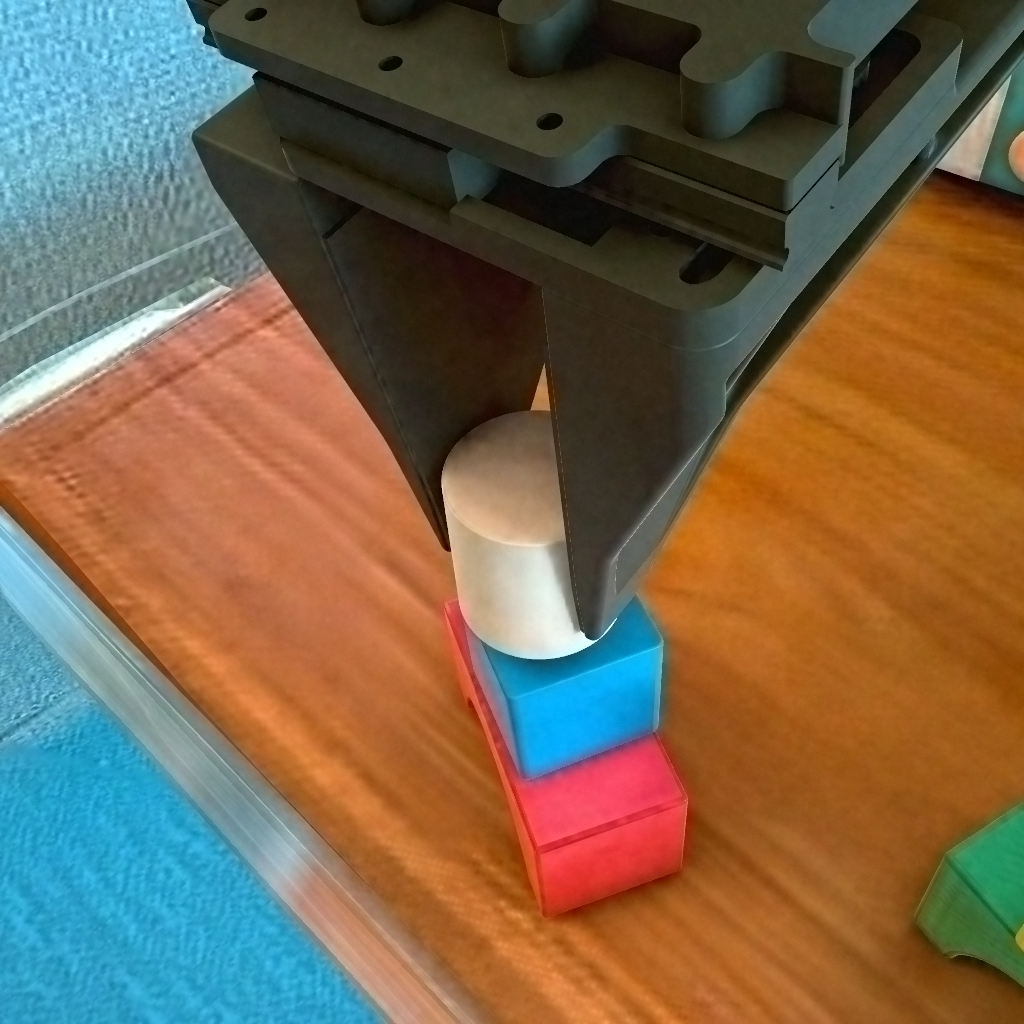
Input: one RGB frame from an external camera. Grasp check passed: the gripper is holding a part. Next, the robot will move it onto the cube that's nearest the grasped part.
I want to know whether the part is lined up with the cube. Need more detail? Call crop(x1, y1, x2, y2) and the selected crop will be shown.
crop(260, 440, 720, 900)
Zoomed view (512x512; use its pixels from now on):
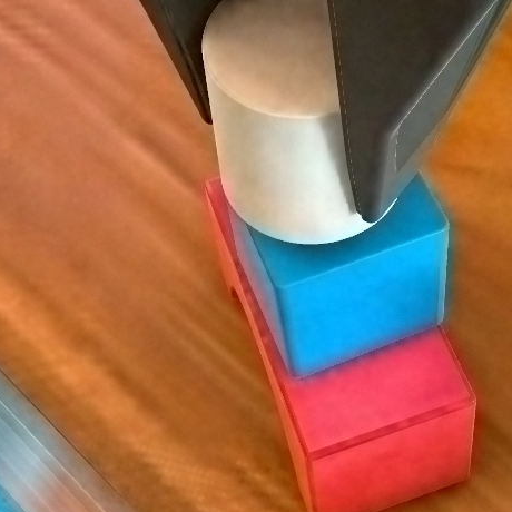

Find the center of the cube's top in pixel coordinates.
(329, 189)

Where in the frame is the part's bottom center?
(312, 168)

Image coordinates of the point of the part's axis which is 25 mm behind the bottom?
(306, 60)

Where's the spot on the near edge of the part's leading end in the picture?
(318, 245)

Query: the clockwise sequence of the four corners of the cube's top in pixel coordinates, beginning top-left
(214, 154), (378, 98), (452, 226), (275, 291)

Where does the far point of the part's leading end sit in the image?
(307, 99)

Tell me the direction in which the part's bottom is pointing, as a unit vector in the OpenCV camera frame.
[0.06, 0.66, 0.75]

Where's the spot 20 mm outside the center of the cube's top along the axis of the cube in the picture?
(324, 110)

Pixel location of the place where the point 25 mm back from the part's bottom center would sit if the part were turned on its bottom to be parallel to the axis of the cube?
(303, 60)

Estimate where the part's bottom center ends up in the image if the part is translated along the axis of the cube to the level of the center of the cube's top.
(315, 200)

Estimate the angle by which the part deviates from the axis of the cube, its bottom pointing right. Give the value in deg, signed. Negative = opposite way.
-1

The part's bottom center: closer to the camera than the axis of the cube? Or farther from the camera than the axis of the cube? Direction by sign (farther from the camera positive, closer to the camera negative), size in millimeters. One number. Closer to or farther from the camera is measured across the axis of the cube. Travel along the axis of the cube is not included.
-2.1
